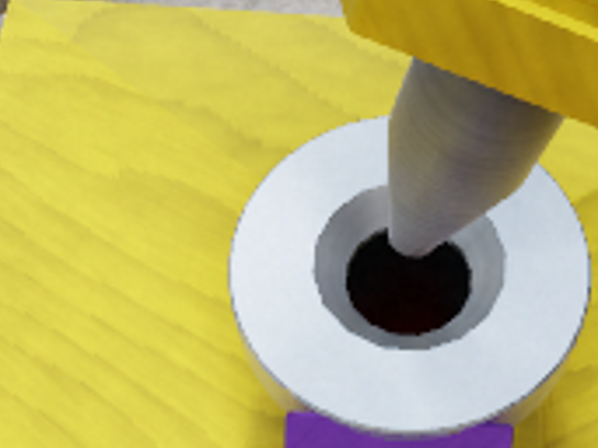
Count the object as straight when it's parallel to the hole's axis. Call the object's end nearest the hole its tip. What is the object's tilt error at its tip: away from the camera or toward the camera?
The tip is off by 2.0° toward the camera.
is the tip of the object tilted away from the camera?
no
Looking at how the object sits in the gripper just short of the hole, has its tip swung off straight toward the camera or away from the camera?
Its tip has swung 2.0° toward the camera.
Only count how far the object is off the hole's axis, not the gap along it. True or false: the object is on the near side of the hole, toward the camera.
True
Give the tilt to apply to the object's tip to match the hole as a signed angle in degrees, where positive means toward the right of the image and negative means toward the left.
+14.1°
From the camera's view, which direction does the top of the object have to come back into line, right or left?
Left
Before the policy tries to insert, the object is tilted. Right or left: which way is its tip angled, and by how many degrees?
Left, 14.1 degrees
